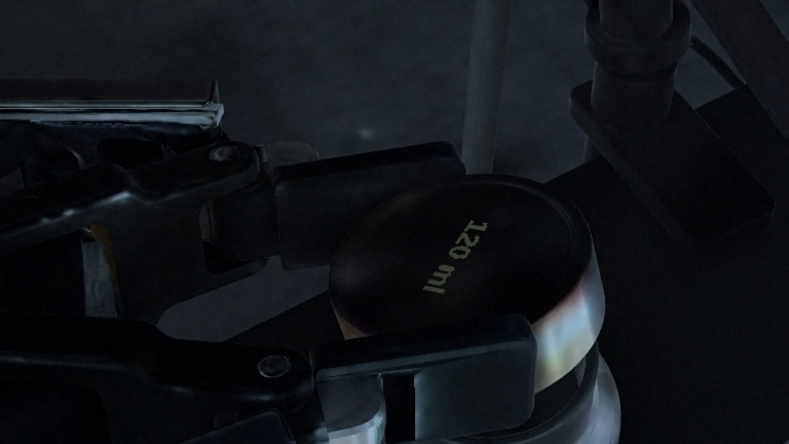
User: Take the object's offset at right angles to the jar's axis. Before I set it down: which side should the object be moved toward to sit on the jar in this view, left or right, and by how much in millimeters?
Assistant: Right, 0.7 millimeters
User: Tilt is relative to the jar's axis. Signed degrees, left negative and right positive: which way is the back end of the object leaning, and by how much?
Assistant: -14.5°
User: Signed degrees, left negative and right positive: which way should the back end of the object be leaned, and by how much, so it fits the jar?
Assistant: +14.5°
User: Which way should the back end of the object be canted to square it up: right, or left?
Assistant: It should be canted right.
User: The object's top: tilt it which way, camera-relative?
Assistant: Toward the camera.
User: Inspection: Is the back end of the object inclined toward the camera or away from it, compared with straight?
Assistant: The back end is inclined 10.1° away from the camera.
